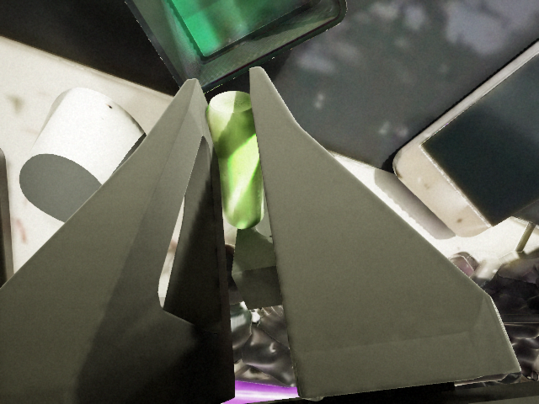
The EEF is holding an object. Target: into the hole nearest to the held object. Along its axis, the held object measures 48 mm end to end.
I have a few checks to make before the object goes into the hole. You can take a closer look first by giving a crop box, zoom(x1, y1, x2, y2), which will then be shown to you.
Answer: zoom(130, 60, 380, 310)
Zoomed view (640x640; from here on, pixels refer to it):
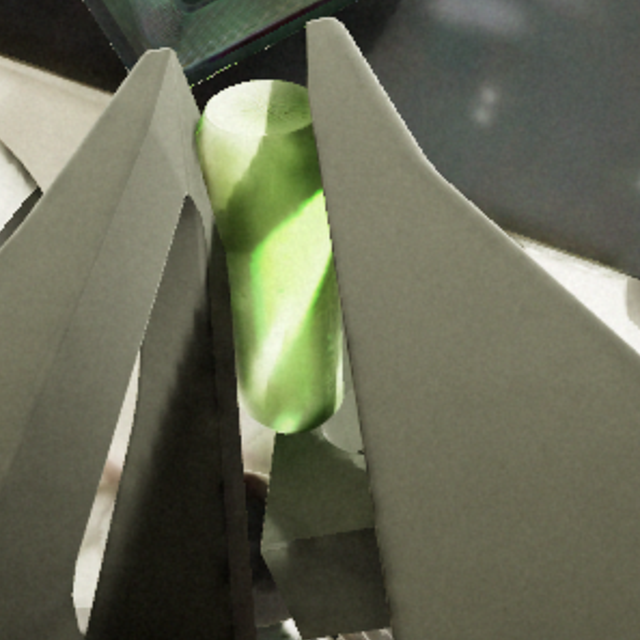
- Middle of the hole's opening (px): x=379, y=416
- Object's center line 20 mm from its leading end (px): x=283, y=304
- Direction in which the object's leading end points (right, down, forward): [0.00, 0.68, 0.74]
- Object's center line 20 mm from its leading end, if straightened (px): x=247, y=290
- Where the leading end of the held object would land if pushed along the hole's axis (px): x=302, y=433
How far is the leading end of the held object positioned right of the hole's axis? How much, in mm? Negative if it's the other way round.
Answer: -11.3
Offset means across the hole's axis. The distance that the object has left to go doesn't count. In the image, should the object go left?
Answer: No
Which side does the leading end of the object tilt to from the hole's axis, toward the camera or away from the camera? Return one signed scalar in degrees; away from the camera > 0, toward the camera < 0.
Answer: +13.5
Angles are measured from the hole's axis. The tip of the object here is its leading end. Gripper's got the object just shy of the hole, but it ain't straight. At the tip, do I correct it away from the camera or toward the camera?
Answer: Toward
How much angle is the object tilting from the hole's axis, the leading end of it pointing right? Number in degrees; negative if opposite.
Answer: -10.9
